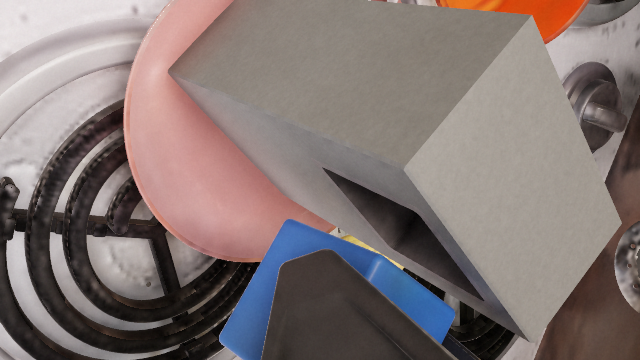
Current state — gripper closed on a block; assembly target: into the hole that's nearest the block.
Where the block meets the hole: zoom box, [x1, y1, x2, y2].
[220, 60, 520, 360]
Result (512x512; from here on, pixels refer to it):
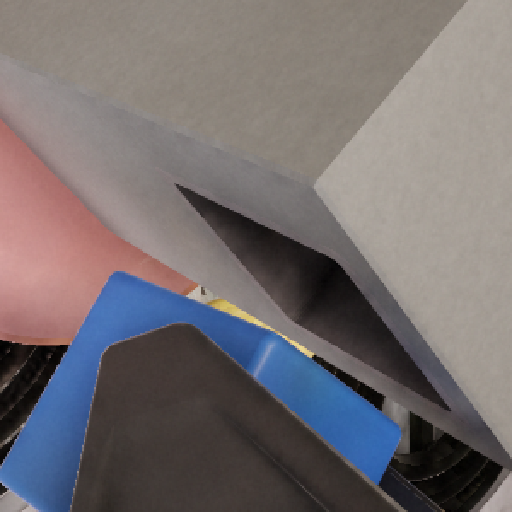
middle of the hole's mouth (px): [309, 295]
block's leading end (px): [259, 346]
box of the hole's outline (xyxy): [171, 180, 454, 414]
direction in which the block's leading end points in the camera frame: [0.48, -0.85, 0.19]
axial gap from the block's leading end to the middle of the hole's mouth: 9 mm
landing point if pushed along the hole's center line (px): [307, 288]
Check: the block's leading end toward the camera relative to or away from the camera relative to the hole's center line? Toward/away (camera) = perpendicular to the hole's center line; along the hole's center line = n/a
toward
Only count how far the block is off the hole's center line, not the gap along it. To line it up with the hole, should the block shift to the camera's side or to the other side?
the other side
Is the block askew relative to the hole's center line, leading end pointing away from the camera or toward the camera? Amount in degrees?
toward, 1 degree
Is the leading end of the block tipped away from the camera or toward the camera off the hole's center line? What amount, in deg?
toward, 1 degree
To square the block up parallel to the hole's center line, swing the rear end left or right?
left
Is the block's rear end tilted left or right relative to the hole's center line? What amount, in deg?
right, 11 degrees
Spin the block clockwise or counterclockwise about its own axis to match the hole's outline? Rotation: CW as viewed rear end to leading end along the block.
counterclockwise
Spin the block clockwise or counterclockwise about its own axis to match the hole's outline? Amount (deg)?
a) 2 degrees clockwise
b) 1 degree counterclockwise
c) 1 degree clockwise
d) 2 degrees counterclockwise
d
